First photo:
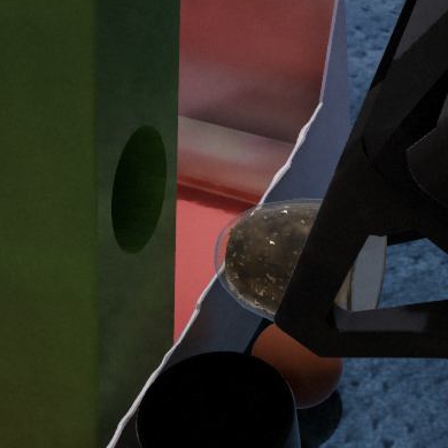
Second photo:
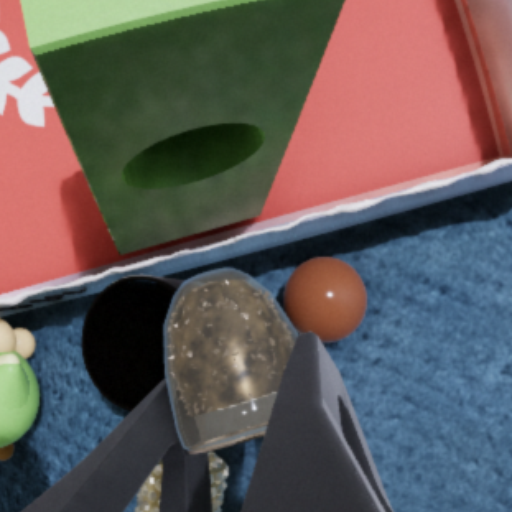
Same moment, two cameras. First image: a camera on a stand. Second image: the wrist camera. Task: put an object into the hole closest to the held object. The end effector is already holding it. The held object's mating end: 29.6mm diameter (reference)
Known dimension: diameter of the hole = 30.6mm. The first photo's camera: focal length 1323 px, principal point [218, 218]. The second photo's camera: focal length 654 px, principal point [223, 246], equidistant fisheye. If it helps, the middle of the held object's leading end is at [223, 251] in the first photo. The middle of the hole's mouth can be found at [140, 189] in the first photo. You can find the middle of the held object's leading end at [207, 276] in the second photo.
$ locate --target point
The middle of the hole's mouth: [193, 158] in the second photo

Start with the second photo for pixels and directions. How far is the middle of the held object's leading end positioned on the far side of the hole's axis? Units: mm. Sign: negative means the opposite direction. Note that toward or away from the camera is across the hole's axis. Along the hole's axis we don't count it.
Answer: 10

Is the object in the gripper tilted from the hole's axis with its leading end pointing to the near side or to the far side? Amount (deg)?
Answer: 1° to the far side

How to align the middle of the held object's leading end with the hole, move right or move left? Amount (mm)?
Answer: 4 mm right

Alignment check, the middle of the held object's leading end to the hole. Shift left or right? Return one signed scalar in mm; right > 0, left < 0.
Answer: 4
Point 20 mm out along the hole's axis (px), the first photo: [219, 201]
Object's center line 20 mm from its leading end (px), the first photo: [306, 263]
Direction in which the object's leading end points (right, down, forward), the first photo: [-0.93, -0.13, 0.35]
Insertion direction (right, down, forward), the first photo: [-0.93, -0.14, 0.34]
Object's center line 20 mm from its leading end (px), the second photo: [235, 366]
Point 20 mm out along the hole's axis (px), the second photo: [222, 249]
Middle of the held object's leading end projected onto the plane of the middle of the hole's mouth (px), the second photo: [178, 179]
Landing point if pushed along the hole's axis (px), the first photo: [133, 236]

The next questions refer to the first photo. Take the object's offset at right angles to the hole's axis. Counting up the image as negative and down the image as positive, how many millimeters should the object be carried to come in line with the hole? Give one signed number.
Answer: -11 mm

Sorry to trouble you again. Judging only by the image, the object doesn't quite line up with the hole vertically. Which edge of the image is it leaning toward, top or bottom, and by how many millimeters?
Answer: Bottom, 11 mm
